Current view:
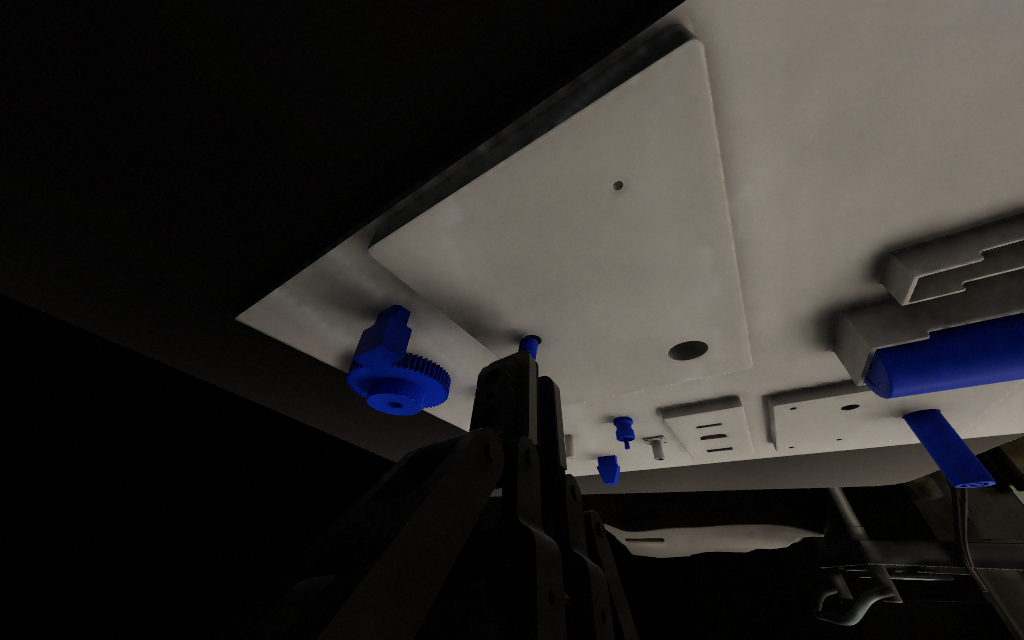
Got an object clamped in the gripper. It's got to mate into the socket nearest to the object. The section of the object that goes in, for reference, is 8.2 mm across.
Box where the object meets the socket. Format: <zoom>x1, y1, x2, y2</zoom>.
<zoom>470, 300, 570, 400</zoom>
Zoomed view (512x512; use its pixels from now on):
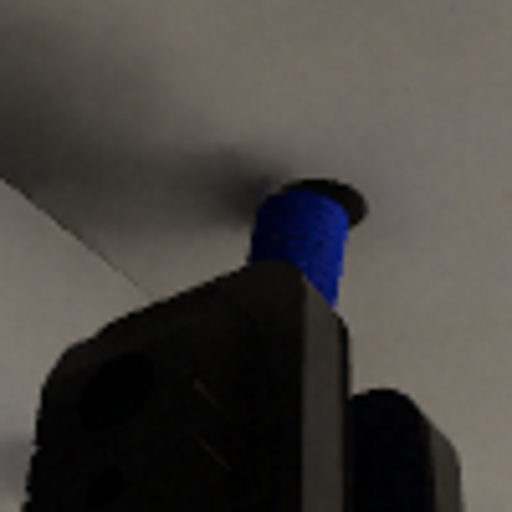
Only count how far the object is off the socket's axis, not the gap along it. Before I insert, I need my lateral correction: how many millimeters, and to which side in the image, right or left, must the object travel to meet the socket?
1.1 mm, right
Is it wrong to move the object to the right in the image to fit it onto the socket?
No
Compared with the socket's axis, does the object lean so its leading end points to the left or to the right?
right
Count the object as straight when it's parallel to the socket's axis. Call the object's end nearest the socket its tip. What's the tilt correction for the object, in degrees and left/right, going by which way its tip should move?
8° left
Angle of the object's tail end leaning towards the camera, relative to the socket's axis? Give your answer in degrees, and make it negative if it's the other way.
5
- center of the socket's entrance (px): x=315, y=209
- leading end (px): x=302, y=219
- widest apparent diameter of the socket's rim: 100 px
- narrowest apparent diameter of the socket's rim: 56 px
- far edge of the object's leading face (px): x=301, y=247
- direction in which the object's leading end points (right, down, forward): [0.18, -0.73, 0.66]
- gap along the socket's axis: 1.9 mm
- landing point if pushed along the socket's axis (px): x=302, y=201
